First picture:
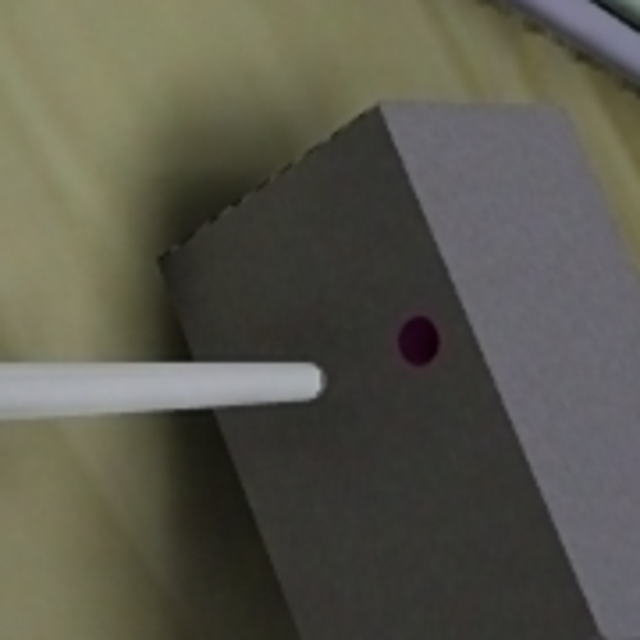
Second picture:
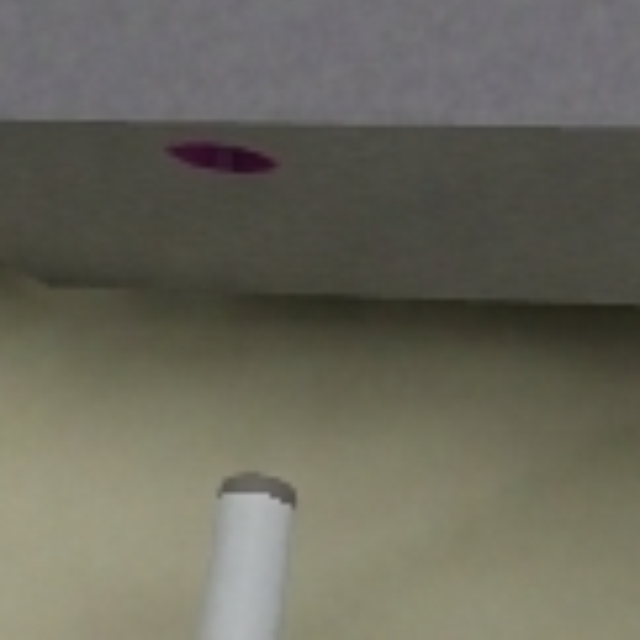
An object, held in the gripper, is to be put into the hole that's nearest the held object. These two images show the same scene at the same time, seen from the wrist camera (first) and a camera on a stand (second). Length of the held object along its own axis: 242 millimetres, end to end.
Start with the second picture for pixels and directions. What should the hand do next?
Swing the object's tail end 11 deg farther from the camera, pivoting on its leading end. Move the object 4 mm left. Then guide it straight in.
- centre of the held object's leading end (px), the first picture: (310, 381)
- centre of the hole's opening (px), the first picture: (418, 341)
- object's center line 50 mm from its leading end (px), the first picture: (31, 390)
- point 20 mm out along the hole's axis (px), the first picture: (291, 344)
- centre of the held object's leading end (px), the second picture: (259, 485)
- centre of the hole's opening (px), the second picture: (222, 158)
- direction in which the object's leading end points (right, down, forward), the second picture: [0.17, -0.86, 0.47]
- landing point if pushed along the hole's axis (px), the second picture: (298, 168)
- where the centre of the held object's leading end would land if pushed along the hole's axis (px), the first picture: (419, 378)
